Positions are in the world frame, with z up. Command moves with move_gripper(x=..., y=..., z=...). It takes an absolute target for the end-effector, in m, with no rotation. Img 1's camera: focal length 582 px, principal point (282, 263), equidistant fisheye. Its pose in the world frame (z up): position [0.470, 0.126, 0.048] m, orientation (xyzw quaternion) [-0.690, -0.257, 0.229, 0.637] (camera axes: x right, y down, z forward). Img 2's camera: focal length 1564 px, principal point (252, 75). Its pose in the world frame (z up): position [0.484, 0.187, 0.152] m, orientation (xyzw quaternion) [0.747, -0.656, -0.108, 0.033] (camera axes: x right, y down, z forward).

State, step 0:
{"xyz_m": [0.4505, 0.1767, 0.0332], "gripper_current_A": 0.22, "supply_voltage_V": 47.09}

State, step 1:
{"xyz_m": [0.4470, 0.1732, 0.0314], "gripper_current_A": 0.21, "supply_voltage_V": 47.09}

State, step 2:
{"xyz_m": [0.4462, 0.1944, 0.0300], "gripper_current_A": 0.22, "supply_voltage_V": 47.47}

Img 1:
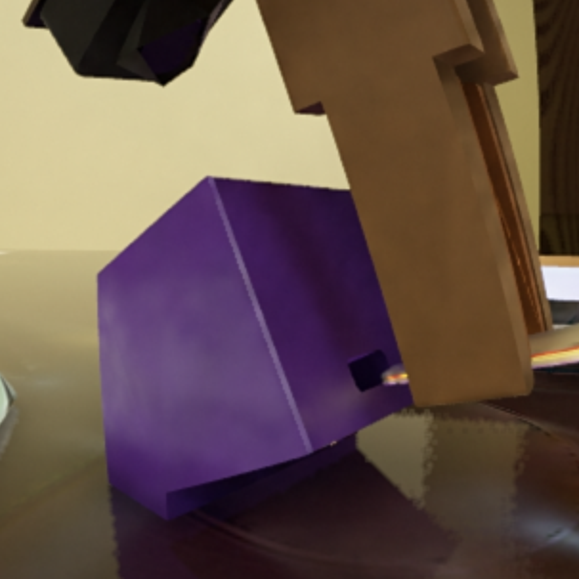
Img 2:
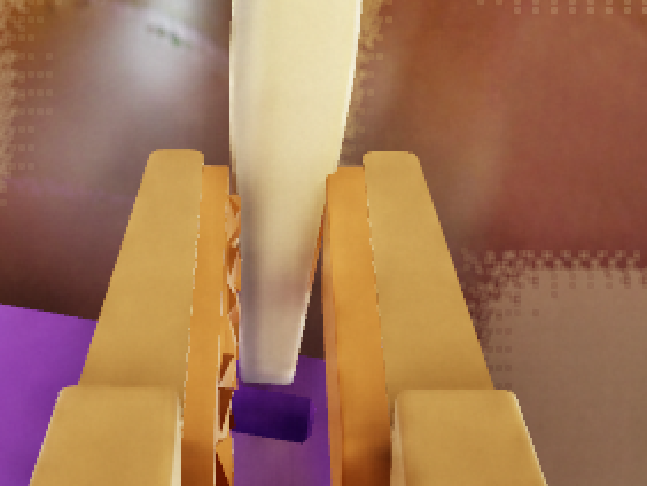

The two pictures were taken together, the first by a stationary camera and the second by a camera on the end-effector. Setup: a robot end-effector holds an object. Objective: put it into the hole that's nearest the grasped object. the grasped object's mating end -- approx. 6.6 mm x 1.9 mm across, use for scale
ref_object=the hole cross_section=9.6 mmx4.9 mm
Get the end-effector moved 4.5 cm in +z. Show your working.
Now at [0.4462, 0.1944, 0.0300]
Move by [0.0000, 0.0000, 0.0450]
x: 0.4462 + 0.0000 = 0.4462
y: 0.1944 + 0.0000 = 0.1944
z: 0.0300 + 0.0450 = 0.0750
Answer: move_gripper(x=0.4462, y=0.1944, z=0.0750)

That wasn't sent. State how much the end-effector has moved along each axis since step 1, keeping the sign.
[-0.0008, 0.0212, -0.0014]

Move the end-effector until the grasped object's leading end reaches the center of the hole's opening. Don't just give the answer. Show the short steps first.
Now at [0.4462, 0.1944, 0.0300]
Move by [-0.0032, 0.0003, 0.0001]
x: 0.4462 - 0.0032 = 0.4430
y: 0.1944 + 0.0003 = 0.1947
z: 0.0300 + 0.0001 = 0.0301
Answer: move_gripper(x=0.4430, y=0.1947, z=0.0301)
